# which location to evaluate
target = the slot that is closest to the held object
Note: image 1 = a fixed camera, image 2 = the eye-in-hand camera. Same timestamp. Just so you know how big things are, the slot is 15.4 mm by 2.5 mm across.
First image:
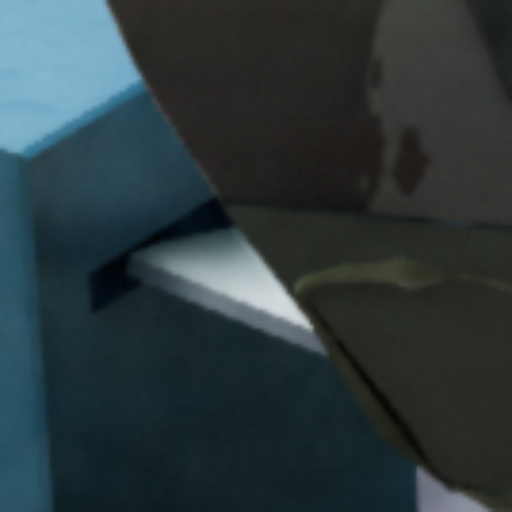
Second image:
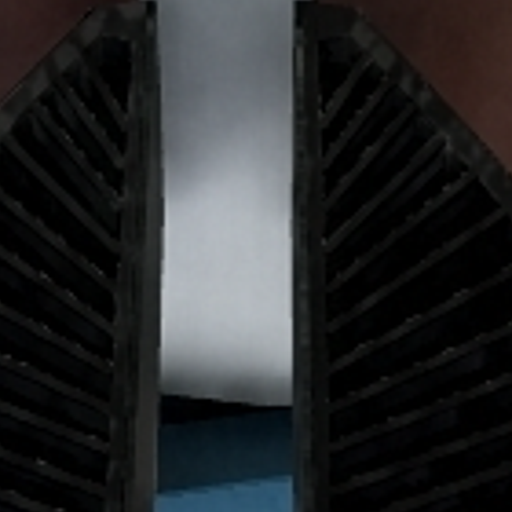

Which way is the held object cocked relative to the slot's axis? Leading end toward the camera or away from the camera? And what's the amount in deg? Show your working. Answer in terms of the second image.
If it were straight, the held object would be seen about 41° from end-on
It's seen about 40° from end-on
Its back end leans 41 - 40 = 1° toward the camera, so its leading end points away from the camera
=> Away, 1 degree
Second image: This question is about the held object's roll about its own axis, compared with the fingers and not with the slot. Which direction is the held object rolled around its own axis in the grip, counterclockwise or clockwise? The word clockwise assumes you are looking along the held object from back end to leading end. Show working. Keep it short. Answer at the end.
Across its leading end, its midline runs from (161, 392) to (295, 403)
Square in the fingers, that would run from (160, 397) to (295, 398)
So it's rolled about 6° clockwise
=> Clockwise
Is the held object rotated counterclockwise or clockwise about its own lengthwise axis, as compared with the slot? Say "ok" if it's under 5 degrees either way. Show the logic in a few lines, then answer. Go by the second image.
Across its leading end, its midline runs from (161, 392) to (295, 403)
Matched to the slot, that would run from (160, 404) to (294, 392)
So it's rolled about 13° clockwise
=> Clockwise
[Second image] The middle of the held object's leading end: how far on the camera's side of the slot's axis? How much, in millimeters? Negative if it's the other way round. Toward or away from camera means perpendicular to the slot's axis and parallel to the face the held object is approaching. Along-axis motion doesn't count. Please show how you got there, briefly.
The second image: leading end at (227, 398), slot at (229, 407)
The first image: leading end at (211, 240), slot at (183, 237)
Let g be the gap along the axis, d the offset away from the second image's camera, and s the offset to the right in the second image
s ≈ 0.0 mm
In the second image it looks 1.0 mm out along the axis: 0.65 g + 0.76 d = 1.0
In the first image it looks -0.4 mm across the axis (down is positive): 0.83 d + 0.56 s = -0.4
Solving: g = 2.1 mm, d = -0.5 mm
=> 0.5
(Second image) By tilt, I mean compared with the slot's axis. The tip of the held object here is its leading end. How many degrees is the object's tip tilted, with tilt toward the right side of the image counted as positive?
-4°
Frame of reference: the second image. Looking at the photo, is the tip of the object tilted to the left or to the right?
To the left.
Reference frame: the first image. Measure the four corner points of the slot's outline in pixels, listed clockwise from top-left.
(88, 273), (272, 160), (275, 201), (91, 315)
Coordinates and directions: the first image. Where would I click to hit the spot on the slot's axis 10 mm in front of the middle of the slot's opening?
(326, 288)
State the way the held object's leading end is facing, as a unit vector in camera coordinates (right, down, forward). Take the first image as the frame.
[-0.74, -0.30, 0.60]
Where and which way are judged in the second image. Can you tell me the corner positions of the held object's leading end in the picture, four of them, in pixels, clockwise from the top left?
(161, 388), (295, 399), (294, 407), (160, 396)
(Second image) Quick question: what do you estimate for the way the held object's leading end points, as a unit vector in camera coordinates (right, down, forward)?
[-0.01, 0.66, 0.75]
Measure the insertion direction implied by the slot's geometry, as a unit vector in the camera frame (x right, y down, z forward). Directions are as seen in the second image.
[0.06, 0.66, 0.75]
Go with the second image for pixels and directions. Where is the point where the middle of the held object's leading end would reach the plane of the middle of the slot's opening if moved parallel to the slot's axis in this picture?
(229, 410)
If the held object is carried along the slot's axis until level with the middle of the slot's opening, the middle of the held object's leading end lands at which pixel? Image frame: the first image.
(182, 230)
